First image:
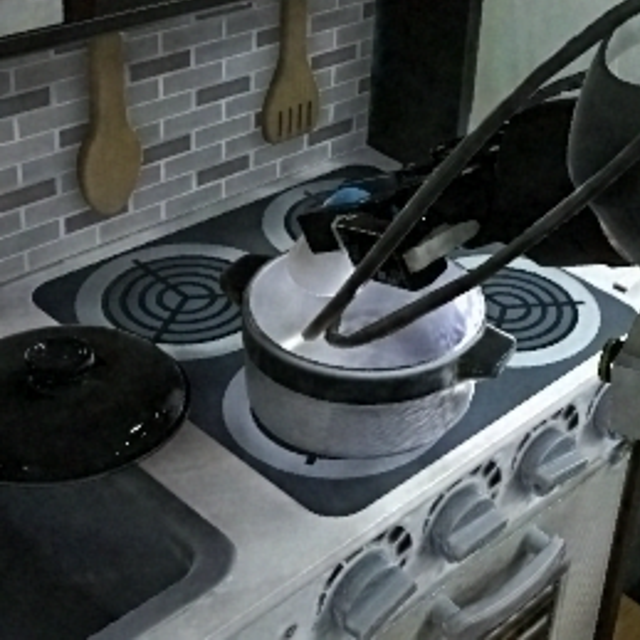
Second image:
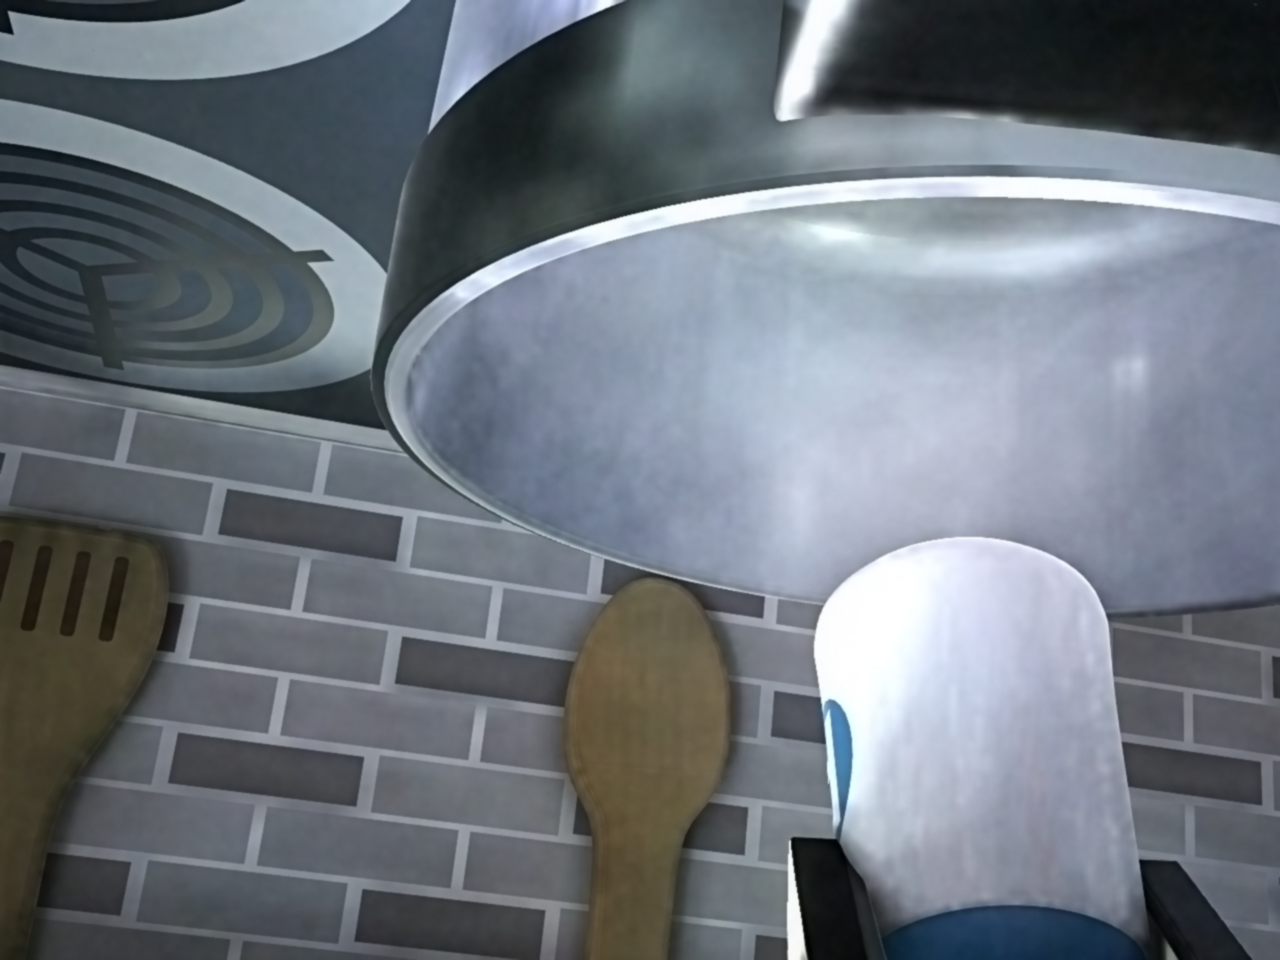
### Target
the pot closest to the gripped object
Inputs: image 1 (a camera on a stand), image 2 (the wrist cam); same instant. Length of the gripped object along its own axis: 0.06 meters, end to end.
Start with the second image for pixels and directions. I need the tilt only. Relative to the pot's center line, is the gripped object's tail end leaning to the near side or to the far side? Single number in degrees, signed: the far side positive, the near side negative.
-26
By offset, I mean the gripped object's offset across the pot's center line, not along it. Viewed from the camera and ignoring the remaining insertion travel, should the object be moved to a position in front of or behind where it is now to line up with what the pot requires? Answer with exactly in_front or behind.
in_front
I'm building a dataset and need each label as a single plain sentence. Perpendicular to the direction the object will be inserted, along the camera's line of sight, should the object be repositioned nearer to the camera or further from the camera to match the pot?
It should be repositioned nearer to the camera.
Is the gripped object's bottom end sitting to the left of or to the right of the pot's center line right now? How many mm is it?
0 mm
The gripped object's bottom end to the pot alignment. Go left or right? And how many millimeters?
0 mm
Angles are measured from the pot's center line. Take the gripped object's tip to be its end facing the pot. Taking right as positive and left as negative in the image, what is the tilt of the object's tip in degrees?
-7°
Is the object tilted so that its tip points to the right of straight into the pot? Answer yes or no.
no
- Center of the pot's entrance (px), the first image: [367, 298]
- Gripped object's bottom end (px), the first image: [316, 271]
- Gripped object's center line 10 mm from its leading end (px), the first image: [323, 260]
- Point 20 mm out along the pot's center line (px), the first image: [369, 266]
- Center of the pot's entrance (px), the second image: [957, 477]
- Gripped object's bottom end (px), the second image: [956, 621]
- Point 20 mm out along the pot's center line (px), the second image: [950, 663]
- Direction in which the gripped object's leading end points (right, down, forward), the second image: [0.05, -0.71, 0.71]
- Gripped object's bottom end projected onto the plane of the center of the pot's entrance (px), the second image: [958, 554]
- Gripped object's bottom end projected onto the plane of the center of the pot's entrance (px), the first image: [315, 285]
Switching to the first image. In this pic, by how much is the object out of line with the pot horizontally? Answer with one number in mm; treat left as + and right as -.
+26 mm
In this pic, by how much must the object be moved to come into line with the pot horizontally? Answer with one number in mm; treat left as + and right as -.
-26 mm
